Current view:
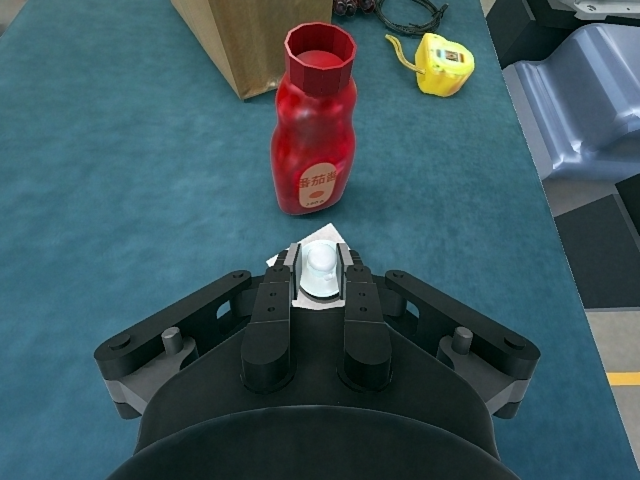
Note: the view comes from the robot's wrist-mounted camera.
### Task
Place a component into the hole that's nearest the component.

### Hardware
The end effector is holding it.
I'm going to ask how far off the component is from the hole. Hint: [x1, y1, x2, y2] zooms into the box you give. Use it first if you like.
[290, 230, 400, 340]
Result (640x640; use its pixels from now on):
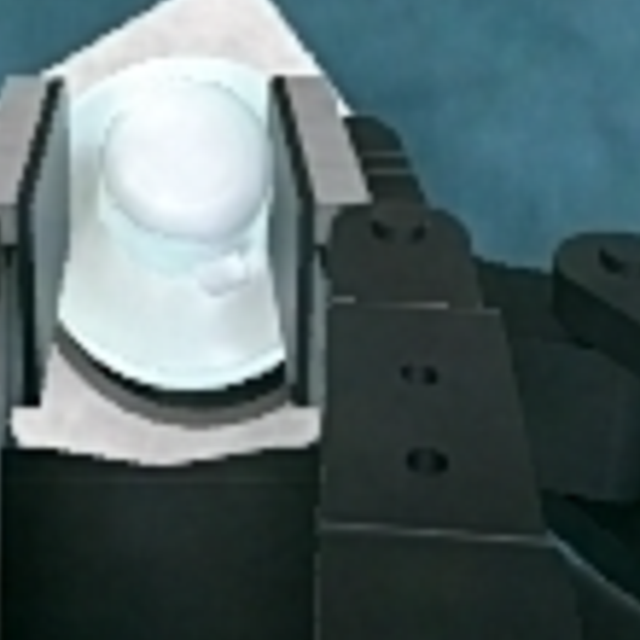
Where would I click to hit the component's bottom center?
x=190, y=235
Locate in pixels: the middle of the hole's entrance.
x=199, y=255
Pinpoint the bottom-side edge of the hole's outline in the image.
x=199, y=410
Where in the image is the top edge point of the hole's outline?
x=198, y=111
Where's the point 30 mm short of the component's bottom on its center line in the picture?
x=186, y=167
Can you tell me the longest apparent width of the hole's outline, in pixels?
302 px
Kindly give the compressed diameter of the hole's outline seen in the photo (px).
294 px
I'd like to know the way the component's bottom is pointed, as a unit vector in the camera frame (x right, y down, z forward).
[0.03, 0.38, 0.92]
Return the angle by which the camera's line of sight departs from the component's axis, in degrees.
15 deg
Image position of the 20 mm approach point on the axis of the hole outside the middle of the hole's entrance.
x=213, y=226
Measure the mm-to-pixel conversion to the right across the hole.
6.9
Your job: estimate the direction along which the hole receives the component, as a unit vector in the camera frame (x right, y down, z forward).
[-0.08, 0.33, 0.94]
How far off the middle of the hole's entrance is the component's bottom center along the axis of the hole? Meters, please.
Hard to tell when looking along the axis: about 0.0000 to 0.0170 m. A look from the side would help.
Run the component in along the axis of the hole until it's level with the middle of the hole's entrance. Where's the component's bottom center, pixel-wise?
x=183, y=250
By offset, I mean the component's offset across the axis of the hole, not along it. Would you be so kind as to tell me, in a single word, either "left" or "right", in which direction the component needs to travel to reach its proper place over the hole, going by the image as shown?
right
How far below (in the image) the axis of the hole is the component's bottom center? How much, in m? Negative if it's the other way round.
-0.0006
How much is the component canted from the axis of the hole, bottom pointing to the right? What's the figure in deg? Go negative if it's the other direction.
6
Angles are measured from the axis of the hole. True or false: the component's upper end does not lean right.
true
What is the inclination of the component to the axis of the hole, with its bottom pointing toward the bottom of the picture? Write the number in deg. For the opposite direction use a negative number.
3
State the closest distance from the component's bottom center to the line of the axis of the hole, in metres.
0.0023 m
